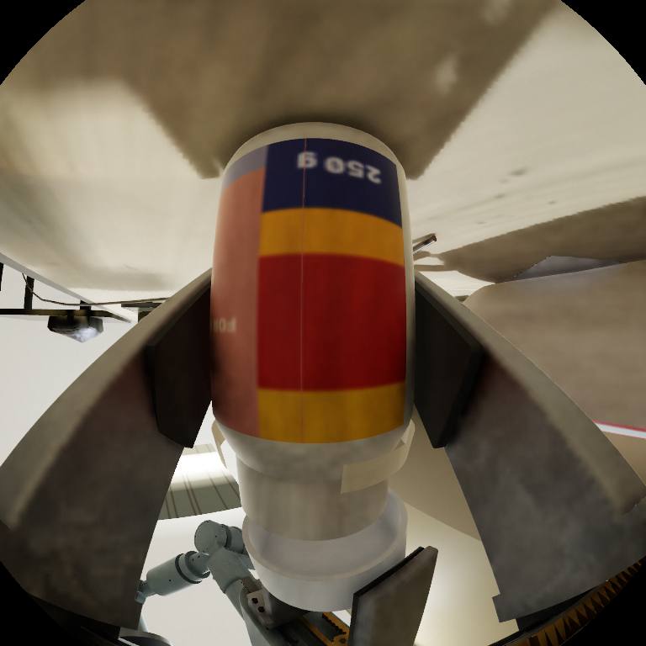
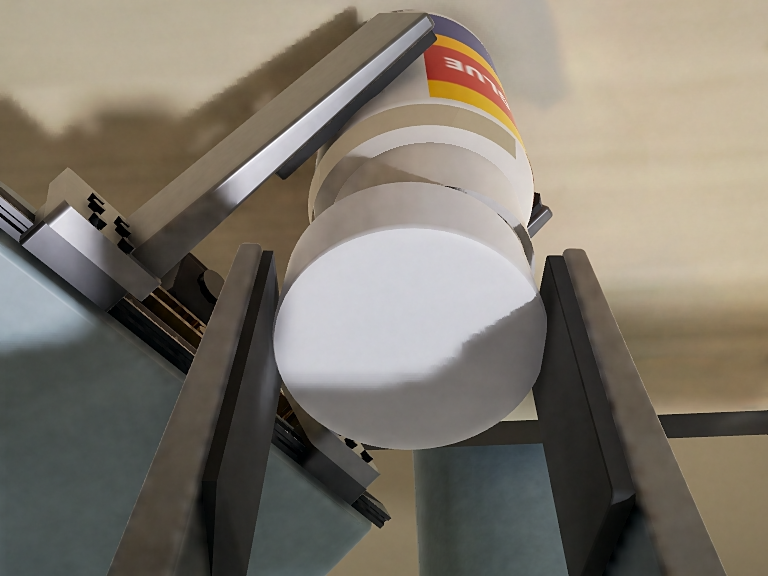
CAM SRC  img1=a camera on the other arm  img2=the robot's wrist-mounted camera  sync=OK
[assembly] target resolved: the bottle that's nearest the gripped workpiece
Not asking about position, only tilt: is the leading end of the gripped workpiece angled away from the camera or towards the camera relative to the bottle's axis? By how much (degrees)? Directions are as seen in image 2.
Away, 8.1°
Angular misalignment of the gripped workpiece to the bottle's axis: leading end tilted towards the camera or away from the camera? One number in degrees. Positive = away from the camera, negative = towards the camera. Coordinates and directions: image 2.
8.1
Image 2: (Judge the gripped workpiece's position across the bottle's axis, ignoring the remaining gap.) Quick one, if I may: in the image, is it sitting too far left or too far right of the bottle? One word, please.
left
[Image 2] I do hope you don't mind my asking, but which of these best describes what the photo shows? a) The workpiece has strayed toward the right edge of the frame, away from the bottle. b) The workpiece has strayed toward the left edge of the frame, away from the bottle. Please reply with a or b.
b
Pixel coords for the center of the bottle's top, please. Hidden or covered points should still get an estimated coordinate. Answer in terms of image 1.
(313, 494)
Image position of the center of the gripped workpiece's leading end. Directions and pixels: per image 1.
(323, 517)
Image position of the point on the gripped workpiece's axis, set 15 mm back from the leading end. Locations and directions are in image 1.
(328, 546)
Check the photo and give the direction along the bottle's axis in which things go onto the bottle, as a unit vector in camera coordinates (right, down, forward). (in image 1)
[0.00, -1.00, 0.04]
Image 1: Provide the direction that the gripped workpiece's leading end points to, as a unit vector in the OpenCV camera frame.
[-0.11, -0.99, -0.04]
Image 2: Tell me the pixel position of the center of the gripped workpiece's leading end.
(407, 296)
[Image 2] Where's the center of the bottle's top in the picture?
(429, 277)
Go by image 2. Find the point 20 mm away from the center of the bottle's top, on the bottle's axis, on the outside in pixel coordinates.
(434, 339)
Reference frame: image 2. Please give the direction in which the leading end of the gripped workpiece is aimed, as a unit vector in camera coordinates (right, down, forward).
[0.00, -0.52, 0.86]
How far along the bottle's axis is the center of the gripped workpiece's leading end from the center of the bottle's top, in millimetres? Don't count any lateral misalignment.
6.6 mm
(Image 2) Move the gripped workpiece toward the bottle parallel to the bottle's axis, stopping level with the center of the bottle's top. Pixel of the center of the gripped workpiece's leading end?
(406, 277)
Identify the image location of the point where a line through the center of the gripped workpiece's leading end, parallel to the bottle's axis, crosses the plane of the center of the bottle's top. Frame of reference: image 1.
(323, 501)
